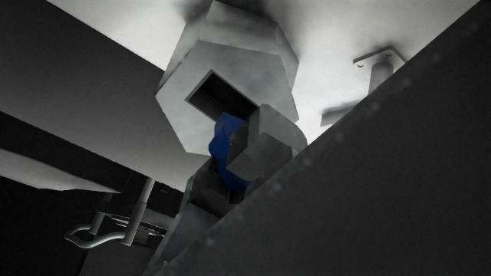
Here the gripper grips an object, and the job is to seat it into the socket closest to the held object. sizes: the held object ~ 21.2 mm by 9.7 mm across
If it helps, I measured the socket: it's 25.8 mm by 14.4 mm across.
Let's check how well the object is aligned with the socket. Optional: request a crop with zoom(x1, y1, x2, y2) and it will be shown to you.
zoom(170, 40, 340, 210)
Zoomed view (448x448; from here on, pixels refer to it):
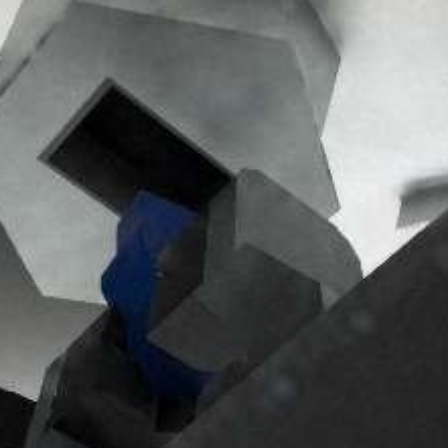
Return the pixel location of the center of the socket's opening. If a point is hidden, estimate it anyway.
(154, 179)
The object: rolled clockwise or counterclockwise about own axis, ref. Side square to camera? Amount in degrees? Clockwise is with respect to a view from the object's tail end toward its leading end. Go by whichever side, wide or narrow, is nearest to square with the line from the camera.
35° clockwise
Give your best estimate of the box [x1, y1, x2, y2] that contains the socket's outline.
[46, 85, 258, 262]
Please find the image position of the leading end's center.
(189, 233)
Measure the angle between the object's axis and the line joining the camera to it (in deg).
40
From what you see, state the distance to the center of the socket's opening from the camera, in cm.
12.0 cm
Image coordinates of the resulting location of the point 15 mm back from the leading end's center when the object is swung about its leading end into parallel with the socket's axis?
(190, 302)
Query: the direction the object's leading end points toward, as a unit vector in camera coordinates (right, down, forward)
[-0.07, -0.66, 0.75]
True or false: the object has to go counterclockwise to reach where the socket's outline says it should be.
False.
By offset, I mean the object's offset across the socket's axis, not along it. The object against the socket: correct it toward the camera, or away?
toward the camera
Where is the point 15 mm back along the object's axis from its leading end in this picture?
(197, 313)
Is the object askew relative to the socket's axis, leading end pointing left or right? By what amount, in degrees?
3° left
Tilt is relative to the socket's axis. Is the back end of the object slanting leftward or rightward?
It slants rightward.
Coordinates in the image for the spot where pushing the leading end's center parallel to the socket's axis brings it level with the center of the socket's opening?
(189, 203)
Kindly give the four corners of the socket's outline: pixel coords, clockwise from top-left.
(112, 85), (258, 198), (190, 262), (46, 160)
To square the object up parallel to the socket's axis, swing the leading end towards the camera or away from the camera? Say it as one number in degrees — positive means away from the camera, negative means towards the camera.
+7
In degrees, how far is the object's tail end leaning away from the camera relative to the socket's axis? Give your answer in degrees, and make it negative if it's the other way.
+7
